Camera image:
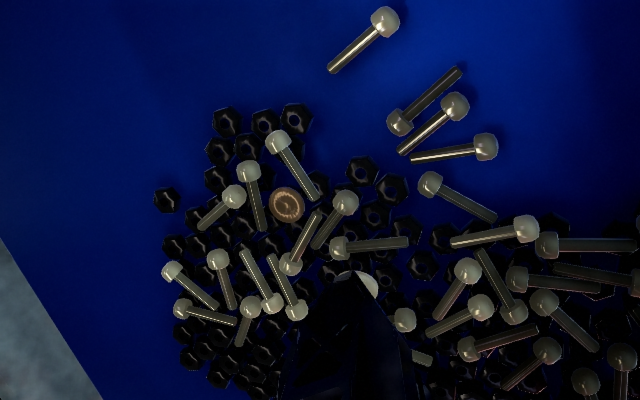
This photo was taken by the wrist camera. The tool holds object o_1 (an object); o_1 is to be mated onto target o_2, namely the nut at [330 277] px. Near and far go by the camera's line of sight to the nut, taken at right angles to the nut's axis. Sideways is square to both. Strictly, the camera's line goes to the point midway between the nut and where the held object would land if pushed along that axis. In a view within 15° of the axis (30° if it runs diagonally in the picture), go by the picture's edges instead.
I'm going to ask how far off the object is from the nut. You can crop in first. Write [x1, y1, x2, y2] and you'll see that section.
[270, 190, 430, 350]
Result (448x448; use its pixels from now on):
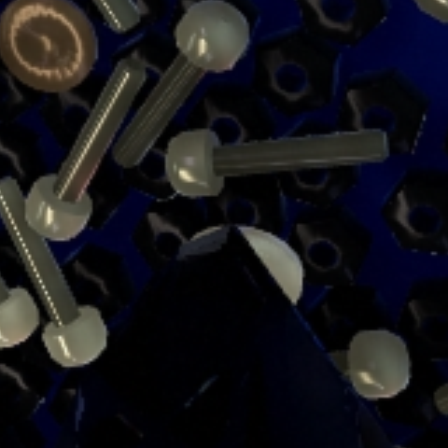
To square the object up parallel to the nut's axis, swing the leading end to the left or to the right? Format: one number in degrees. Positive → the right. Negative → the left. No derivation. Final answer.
+13
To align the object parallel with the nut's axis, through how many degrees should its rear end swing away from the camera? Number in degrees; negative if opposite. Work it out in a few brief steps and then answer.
Leading end at (241, 267)
10 mm back along its center line: (225, 352)
If it were straight, that would be at (211, 325)
The difference has a component of 19.1 px further from the camera
At about 8.96 px/mm, that's 19.1 / 8.96 = 2.1 mm
Its rear end leans asin(2.1 / 10) = 12° that way, so its leading end points nearer to the camera
Final answer: -12
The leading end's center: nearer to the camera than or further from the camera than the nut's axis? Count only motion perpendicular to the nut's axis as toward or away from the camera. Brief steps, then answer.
Leading end at (241, 267), nut at (168, 244)
Gap along the axis ≈ 3.6 mm
Pushed straight on, it lands at (252, 247)
Its miss has a component of 39.2 px nearer to the camera
Scale that way ≈ 8.44 px/mm
Offset = 39.2 / 8.44 = 4.6 mm
Final answer: nearer
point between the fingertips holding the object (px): (245, 294)
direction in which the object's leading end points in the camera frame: [0.19, -0.64, 0.74]
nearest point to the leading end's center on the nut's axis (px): (157, 263)
